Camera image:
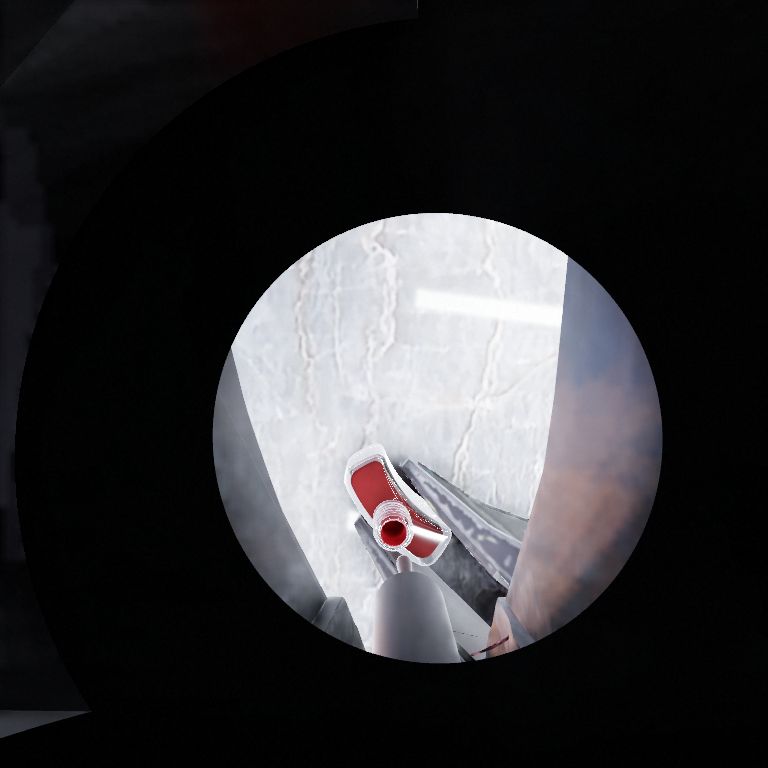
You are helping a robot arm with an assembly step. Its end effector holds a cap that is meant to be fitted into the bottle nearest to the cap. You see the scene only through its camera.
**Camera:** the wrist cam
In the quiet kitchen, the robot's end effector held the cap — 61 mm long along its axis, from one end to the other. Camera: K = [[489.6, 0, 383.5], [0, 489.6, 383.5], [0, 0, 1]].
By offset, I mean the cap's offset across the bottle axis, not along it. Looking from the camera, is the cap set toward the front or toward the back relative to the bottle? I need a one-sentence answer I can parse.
It is set toward the back.
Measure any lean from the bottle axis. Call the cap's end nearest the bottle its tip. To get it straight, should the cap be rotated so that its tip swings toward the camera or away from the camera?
Toward the camera
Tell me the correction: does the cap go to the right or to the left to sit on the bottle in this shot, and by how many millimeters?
To the left, 2.2 millimeters
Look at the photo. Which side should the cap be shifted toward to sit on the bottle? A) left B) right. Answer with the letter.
A
